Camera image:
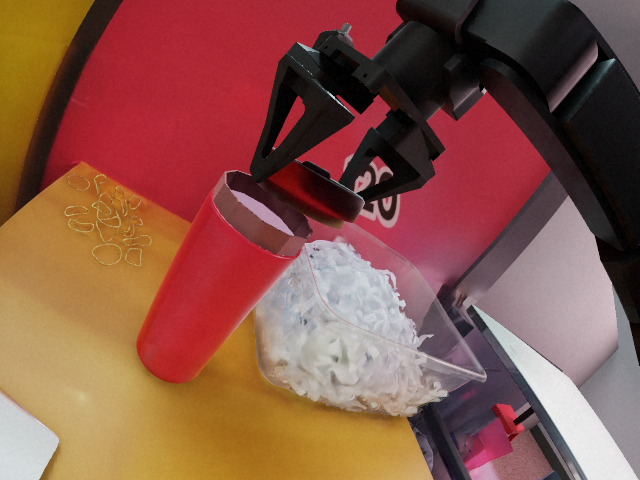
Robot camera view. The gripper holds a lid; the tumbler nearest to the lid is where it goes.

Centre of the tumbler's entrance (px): (269,202)

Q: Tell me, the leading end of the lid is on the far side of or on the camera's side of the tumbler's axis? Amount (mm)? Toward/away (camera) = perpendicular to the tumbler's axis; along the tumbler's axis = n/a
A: Unclear from this view: probably between 2.0 mm to the far side and 12.0 mm to the far side. I'd look again from closer, or from another side.
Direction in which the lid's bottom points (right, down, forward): [-0.49, 0.85, 0.19]

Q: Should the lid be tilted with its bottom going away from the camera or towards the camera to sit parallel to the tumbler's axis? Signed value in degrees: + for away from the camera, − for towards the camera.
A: 8

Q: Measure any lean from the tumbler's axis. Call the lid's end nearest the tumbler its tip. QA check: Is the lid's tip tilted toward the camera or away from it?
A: The tip is tilted 8° toward the camera.
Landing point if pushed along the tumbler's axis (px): (290,213)
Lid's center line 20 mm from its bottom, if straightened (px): (314,182)

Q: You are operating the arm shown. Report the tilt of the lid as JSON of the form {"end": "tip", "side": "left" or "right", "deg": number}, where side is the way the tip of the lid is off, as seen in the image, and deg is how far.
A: {"end": "tip", "side": "right", "deg": 8}

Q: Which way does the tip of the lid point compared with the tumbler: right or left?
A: Right
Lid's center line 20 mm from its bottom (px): (311,179)
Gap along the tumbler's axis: 9.6 mm
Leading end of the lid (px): (298,203)
